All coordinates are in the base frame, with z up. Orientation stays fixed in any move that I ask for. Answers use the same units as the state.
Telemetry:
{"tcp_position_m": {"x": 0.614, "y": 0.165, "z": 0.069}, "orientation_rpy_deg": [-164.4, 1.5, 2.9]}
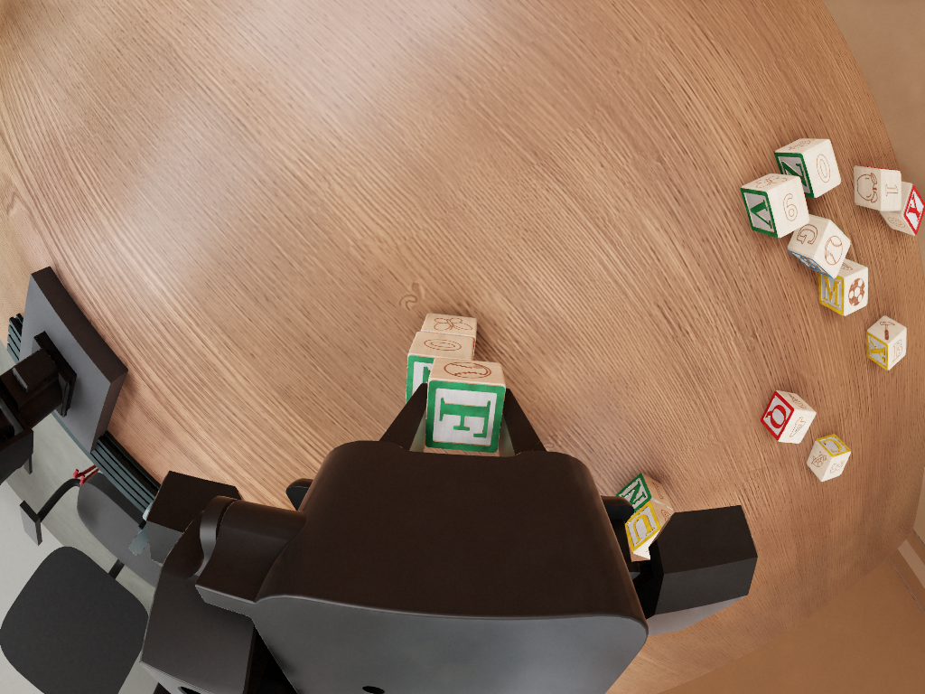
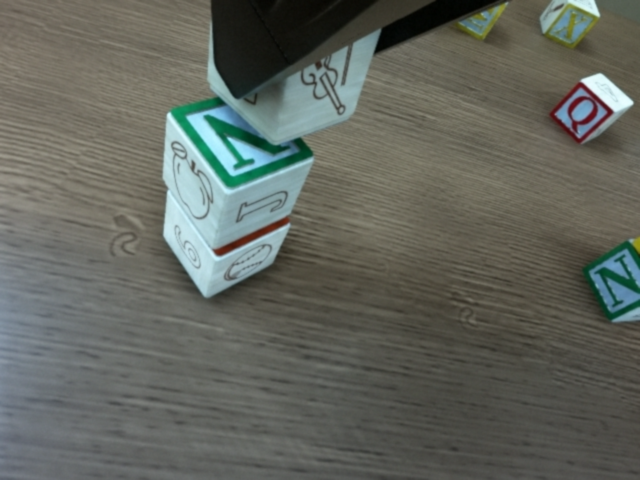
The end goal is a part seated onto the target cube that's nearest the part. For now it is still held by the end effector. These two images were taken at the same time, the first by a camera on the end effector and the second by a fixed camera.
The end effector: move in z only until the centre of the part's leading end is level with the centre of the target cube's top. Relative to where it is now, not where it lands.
{"x": 0.000, "y": 0.000, "z": -0.005}
